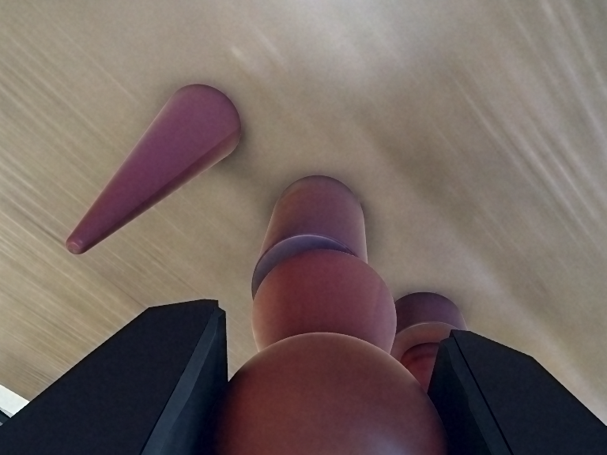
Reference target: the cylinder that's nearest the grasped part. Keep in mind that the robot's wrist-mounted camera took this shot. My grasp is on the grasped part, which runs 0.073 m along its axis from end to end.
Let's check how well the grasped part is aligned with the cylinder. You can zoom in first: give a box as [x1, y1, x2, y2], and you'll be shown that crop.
[180, 125, 510, 455]
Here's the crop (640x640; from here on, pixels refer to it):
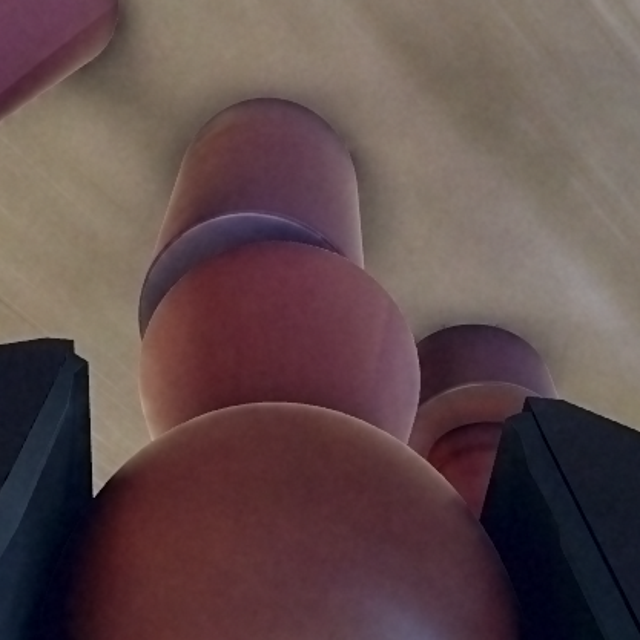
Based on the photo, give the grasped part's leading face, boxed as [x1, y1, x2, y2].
[139, 240, 419, 512]
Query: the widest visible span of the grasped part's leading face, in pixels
281 px
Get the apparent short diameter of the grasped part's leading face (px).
270 px
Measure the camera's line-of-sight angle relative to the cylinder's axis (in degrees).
40°
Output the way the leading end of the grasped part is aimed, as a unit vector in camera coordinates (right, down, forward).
[0.07, -0.09, 0.99]
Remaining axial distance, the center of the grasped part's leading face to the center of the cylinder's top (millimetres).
10 mm
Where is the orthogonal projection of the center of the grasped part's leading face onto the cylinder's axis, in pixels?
(246, 378)
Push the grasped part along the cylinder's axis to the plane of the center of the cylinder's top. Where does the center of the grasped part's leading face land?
(280, 333)
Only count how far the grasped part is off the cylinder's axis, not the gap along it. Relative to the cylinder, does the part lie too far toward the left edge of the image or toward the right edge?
It lies too far toward the right edge.
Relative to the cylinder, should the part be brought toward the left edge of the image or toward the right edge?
It should be brought toward the left edge.
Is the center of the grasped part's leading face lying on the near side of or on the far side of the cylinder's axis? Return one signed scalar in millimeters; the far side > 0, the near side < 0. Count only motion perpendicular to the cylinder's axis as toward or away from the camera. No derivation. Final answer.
0
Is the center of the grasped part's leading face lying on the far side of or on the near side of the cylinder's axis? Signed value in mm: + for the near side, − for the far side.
0
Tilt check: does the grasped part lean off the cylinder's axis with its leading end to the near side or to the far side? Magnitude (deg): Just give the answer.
far side, 25°
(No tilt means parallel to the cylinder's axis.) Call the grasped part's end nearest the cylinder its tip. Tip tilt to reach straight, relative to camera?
25° toward the camera.
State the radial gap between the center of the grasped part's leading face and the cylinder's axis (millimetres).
4 mm
